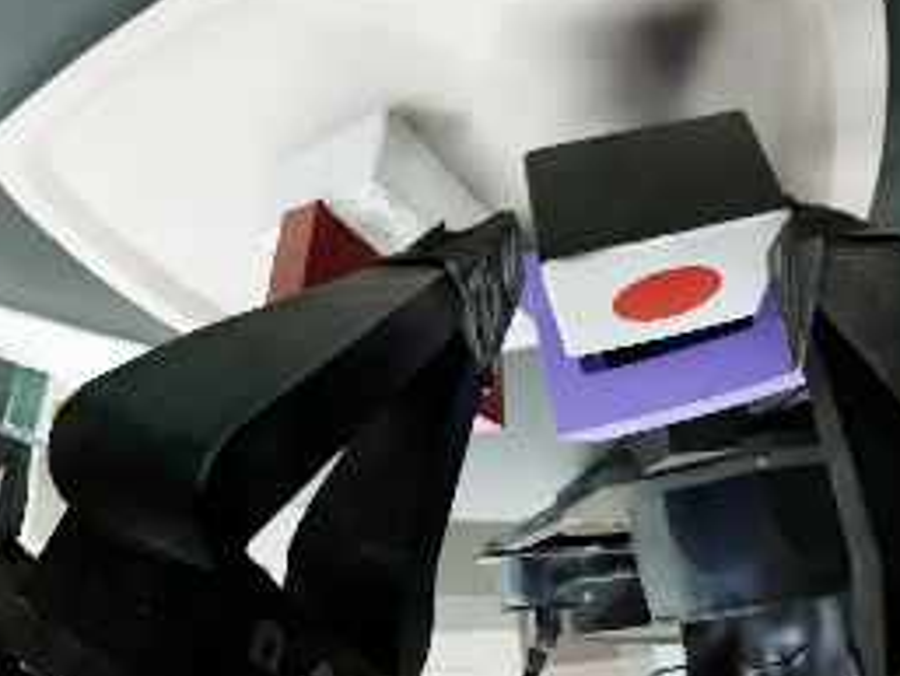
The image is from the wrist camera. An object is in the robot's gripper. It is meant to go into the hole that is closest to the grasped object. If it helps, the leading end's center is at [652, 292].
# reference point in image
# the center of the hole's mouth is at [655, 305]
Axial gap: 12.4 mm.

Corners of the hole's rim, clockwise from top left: [563, 284], [726, 233], [756, 326], [582, 376]
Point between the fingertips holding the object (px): [647, 219]
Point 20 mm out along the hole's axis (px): [633, 283]
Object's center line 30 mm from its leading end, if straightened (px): [611, 246]
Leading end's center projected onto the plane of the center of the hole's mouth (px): [664, 305]
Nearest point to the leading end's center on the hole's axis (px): [642, 292]
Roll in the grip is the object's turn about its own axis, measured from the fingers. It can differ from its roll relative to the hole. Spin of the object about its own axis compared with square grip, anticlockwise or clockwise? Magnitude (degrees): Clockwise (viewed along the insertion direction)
Anticlockwise, 13°
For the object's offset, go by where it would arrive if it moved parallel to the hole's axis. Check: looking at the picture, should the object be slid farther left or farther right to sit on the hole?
Farther left
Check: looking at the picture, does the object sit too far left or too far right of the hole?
Too far right
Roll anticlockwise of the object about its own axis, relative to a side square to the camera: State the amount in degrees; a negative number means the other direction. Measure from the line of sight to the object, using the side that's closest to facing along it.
12
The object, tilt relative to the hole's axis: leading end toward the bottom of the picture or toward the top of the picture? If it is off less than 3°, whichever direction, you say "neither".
Down
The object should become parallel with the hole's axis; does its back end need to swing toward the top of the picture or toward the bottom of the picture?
Down
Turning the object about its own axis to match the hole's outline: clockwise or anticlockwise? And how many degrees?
Clockwise, 1°
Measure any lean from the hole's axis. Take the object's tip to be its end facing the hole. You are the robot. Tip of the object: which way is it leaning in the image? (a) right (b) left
b
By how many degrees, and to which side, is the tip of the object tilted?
11° to the left
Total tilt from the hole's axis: 17°
